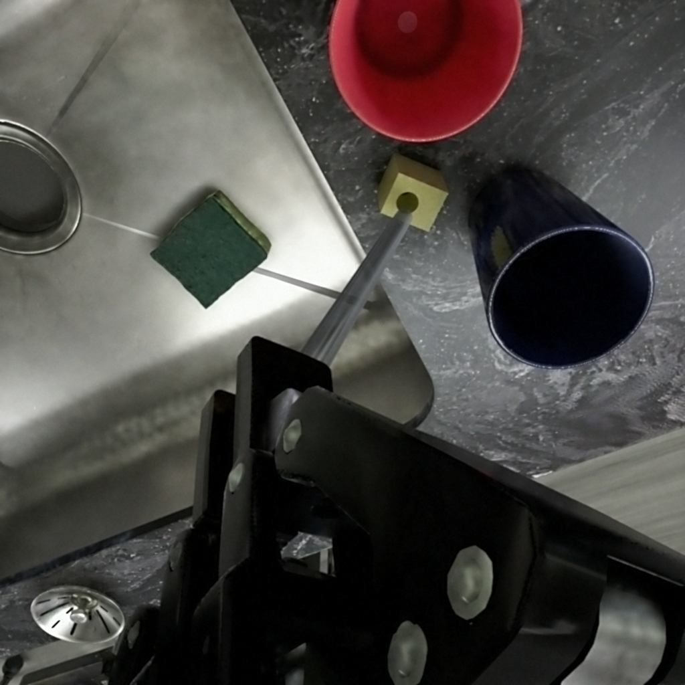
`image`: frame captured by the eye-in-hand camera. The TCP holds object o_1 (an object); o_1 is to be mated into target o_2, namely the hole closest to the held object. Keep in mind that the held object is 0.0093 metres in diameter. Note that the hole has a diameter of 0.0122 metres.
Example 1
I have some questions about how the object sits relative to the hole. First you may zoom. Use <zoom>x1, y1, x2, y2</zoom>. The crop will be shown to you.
<zoom>340, 180, 440, 280</zoom>
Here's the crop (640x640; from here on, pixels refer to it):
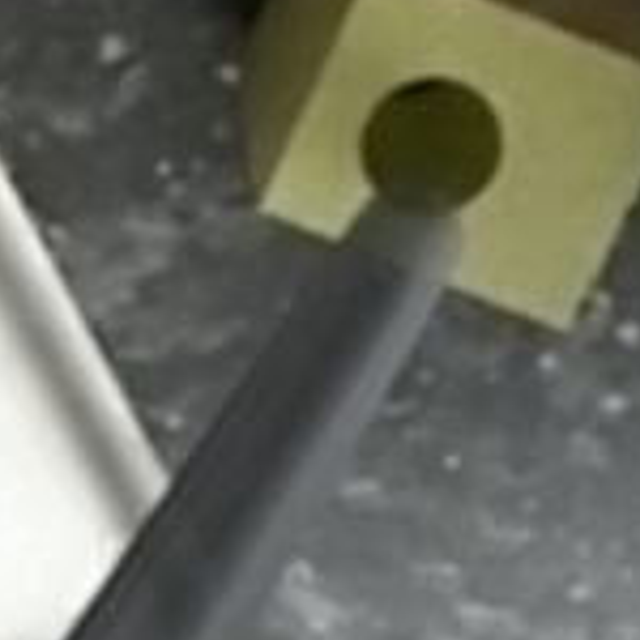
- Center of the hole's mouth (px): (431, 147)
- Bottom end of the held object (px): (408, 237)
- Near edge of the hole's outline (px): (416, 79)
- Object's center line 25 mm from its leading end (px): (362, 310)
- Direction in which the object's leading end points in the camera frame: [0.23, -0.40, 0.89]
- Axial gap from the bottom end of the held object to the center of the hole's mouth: 1.0 cm
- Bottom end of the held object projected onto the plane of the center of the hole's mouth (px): (398, 192)
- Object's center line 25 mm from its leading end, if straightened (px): (433, 355)
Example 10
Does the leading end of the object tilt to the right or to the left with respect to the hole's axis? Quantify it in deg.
Right, 10 deg
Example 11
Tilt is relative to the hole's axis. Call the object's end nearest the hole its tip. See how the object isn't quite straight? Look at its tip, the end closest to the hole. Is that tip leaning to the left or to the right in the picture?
Right
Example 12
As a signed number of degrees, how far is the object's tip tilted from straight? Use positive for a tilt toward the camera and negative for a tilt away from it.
-11°
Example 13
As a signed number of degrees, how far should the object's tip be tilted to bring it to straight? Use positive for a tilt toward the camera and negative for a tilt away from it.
+11°
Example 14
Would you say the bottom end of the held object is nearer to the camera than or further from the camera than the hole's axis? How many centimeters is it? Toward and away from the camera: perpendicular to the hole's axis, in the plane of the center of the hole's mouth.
Further, 0.3 cm
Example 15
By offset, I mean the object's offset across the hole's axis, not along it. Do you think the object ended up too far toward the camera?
No
